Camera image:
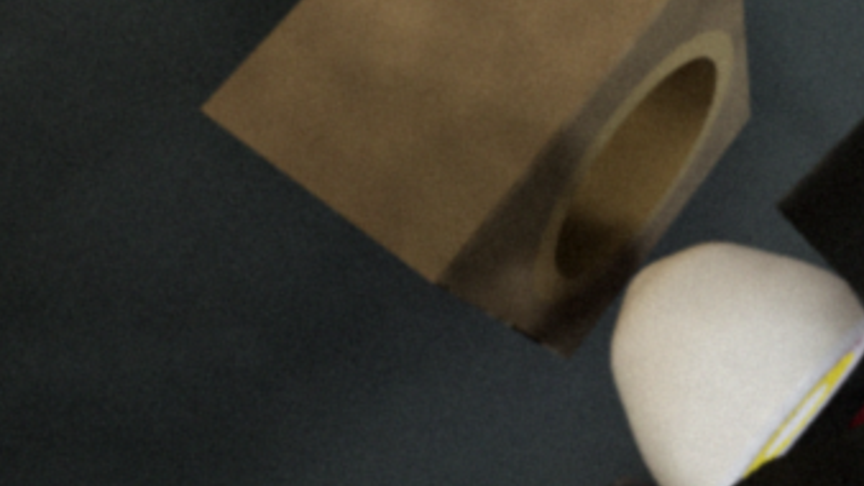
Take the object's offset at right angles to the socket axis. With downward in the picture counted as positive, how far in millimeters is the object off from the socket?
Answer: +13.5 mm
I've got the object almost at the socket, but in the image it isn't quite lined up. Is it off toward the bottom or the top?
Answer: bottom
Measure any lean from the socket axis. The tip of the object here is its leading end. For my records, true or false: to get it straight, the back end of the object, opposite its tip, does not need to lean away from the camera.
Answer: False
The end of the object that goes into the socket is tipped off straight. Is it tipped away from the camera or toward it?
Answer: away
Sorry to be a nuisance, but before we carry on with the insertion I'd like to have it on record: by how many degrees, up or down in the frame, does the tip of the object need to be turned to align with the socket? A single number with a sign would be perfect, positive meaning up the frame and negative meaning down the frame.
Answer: -6°
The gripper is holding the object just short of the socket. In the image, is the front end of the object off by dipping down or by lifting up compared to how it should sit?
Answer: up
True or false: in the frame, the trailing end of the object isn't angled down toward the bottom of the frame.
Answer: False
